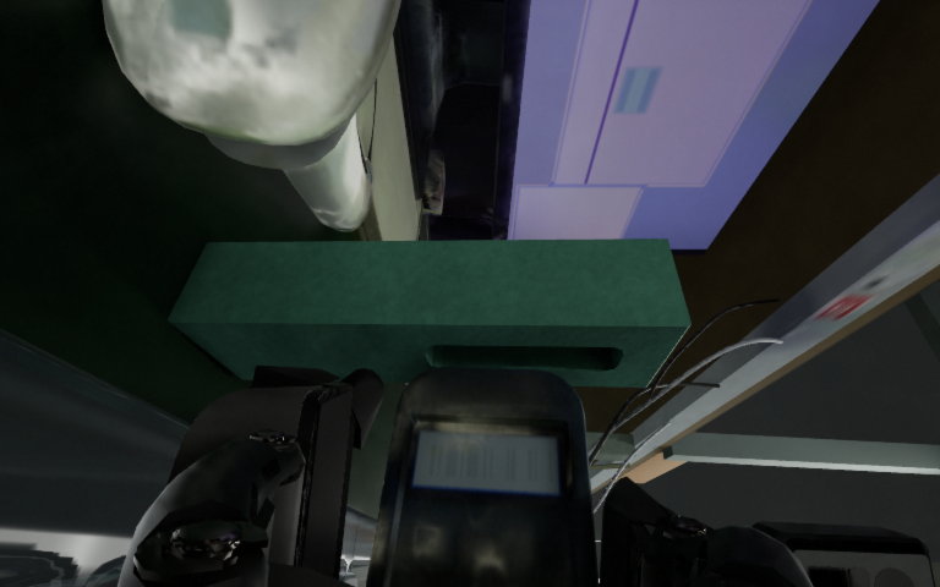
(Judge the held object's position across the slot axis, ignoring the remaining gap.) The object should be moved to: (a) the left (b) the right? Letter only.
b

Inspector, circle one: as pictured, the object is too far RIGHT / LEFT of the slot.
Left

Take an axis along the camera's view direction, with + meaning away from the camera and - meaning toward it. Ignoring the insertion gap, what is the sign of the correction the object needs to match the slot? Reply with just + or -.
-
